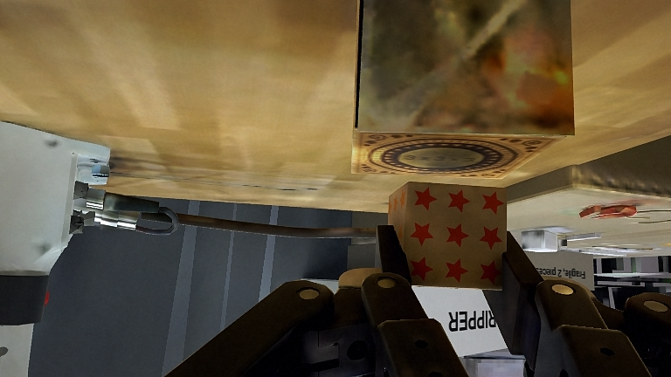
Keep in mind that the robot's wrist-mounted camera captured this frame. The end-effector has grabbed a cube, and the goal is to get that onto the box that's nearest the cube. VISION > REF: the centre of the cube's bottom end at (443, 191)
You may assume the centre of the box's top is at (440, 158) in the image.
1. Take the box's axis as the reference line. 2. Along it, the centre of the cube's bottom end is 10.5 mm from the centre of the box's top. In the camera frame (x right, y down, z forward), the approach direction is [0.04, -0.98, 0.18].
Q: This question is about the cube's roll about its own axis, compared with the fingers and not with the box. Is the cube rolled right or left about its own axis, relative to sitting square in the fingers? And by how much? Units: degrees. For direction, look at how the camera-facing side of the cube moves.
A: 7 degrees right
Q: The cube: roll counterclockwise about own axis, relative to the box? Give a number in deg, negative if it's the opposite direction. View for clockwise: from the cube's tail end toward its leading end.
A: -6
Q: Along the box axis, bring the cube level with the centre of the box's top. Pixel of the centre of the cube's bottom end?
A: (443, 159)
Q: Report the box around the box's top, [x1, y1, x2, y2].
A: [350, 128, 569, 179]
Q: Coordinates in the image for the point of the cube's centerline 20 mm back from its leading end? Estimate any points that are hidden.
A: (441, 253)
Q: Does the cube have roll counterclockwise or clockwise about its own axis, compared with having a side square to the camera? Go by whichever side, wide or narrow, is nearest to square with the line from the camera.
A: clockwise
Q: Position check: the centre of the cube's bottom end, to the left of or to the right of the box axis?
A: right
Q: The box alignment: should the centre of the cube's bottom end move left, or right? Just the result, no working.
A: left
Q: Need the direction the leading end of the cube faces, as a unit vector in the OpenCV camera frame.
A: [0.05, -0.99, 0.16]
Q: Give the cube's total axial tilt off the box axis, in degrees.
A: 1
